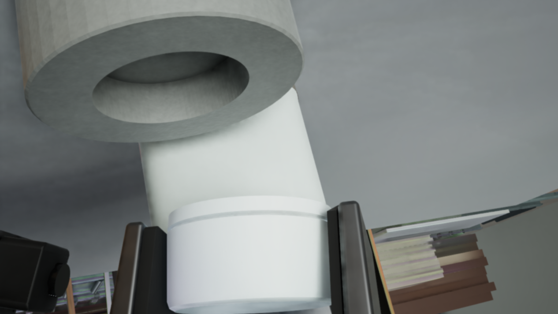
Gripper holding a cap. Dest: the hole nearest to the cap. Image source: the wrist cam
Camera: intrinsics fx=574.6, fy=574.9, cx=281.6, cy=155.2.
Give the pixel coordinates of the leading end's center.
(251,216)
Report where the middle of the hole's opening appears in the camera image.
(173,91)
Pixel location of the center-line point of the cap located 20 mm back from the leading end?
(254,306)
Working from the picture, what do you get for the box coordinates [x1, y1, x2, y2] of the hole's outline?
[92, 51, 248, 123]
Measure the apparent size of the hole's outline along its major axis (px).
159 px
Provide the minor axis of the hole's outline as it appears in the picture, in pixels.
68 px
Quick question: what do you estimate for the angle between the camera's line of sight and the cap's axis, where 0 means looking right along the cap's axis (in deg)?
77°
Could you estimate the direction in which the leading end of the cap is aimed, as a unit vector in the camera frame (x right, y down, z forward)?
[-0.05, -0.95, 0.32]
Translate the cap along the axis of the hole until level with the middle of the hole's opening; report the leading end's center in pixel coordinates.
(221,76)
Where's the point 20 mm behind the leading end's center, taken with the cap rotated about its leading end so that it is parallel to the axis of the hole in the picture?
(269,304)
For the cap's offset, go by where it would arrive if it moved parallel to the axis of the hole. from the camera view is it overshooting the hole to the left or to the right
to the right
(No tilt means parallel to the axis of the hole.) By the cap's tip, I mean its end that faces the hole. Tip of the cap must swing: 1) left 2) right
1
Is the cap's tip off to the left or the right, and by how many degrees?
The right, 10°
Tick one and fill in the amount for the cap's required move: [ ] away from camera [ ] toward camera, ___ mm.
Away from camera, 3.4 mm
